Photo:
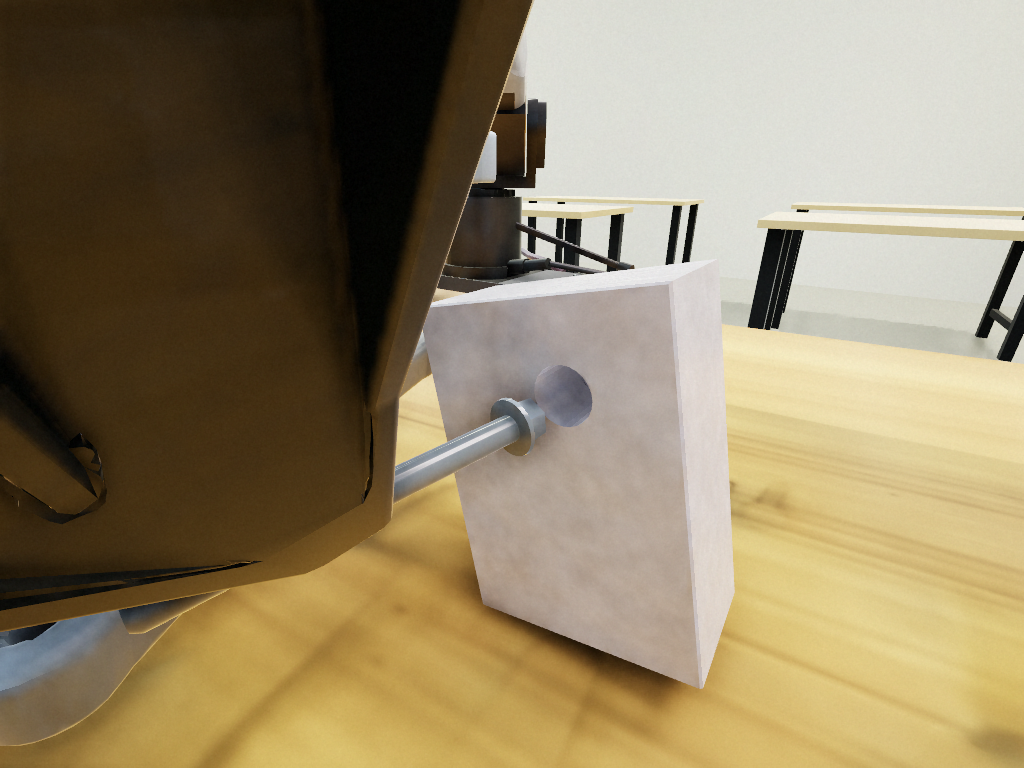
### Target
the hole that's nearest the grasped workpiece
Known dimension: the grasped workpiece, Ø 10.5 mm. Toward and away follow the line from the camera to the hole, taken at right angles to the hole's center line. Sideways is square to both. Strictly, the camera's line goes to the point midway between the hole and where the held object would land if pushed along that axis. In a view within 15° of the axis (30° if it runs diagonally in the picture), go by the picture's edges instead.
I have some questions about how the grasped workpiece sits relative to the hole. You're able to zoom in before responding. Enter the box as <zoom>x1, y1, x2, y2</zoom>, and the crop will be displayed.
<zoom>310, 210, 650, 550</zoom>
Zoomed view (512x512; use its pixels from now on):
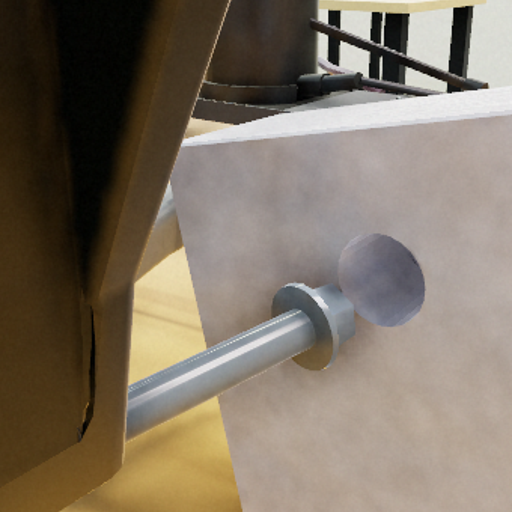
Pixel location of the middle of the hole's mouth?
[379, 280]
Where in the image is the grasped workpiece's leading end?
[337, 310]
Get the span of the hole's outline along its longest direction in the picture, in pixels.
100 px
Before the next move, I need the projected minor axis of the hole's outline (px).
80 px
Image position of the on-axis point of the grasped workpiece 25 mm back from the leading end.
[159, 398]
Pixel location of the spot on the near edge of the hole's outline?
[414, 256]
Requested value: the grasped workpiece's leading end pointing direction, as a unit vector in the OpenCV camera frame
[0.73, -0.30, 0.62]
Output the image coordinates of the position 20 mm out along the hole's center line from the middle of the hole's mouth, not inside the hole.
[279, 350]
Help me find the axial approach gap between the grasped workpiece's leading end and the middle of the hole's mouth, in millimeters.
3.2 mm
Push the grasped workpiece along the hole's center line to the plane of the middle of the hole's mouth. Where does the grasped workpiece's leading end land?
[351, 301]
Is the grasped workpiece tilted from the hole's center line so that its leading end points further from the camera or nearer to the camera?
nearer
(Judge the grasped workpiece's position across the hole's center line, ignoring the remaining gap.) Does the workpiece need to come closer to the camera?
Yes.
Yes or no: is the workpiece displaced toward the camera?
No
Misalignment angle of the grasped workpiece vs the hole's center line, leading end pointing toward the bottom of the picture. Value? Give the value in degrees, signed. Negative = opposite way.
7
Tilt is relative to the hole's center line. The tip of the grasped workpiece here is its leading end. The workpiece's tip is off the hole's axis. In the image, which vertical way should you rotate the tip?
Up
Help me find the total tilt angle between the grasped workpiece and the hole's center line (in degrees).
12°
